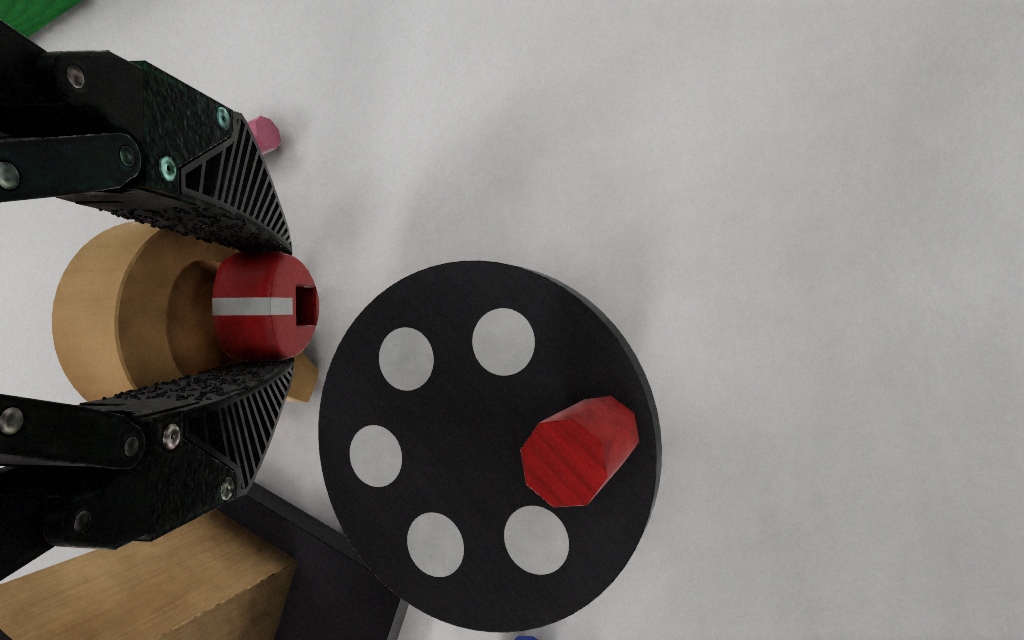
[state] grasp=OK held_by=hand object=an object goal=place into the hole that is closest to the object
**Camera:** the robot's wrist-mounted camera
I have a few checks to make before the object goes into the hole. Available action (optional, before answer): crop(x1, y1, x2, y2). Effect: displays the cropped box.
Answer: crop(140, 160, 390, 410)
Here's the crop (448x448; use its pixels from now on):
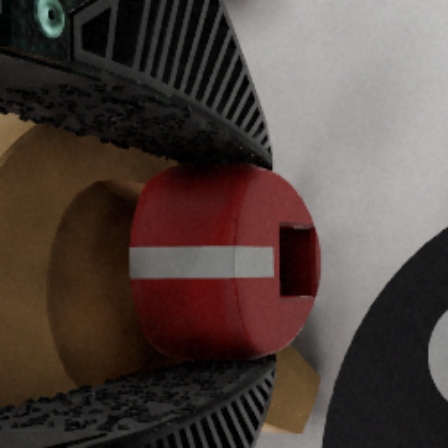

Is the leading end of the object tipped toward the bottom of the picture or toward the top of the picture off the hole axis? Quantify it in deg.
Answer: down, 1°

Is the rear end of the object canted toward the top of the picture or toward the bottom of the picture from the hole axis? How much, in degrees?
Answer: up, 1°

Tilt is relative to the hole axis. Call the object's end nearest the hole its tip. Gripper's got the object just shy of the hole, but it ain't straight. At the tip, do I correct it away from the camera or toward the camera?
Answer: Away

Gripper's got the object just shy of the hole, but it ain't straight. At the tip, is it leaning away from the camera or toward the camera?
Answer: Toward

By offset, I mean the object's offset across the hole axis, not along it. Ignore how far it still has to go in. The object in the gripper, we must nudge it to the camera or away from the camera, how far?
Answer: To the camera, 2.9 mm.

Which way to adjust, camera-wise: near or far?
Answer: Near.

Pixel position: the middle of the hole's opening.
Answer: (138, 290)

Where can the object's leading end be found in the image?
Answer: (180, 262)

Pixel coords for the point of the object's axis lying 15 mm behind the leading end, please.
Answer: (261, 262)

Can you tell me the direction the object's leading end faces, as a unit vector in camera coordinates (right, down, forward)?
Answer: [-0.99, 0.00, 0.14]

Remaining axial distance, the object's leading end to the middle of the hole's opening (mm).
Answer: 6.4 mm

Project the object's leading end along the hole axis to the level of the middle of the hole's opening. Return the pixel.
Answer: (152, 262)
